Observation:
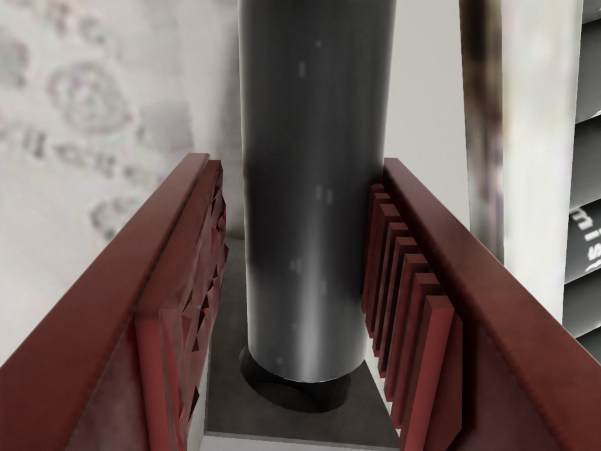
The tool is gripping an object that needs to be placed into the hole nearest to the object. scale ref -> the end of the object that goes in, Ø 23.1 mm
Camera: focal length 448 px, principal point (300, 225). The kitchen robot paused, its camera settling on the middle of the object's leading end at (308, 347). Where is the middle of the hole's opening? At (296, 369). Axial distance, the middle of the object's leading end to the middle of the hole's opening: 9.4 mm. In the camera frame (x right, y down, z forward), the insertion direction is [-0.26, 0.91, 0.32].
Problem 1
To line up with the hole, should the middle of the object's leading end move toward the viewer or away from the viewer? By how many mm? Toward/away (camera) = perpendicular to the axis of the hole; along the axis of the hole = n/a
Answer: Away, 5.2 mm

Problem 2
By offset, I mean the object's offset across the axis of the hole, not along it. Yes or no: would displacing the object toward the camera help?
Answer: No

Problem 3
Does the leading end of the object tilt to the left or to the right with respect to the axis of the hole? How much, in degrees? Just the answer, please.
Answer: Right, 14°

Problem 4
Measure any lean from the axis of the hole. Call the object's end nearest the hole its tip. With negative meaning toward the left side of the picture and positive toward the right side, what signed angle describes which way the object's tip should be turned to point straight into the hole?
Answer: -14°

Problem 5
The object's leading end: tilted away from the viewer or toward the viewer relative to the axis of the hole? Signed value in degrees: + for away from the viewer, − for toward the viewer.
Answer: 5

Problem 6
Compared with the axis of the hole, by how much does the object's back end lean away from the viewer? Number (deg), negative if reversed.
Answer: -5
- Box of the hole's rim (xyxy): [239, 334, 351, 413]
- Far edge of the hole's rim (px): (306, 339)
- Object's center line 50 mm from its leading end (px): (316, 78)
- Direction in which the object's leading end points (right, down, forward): [-0.02, 0.93, 0.36]
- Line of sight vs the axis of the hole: 54°
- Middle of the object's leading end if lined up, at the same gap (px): (308, 332)
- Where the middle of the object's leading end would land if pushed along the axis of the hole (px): (295, 385)
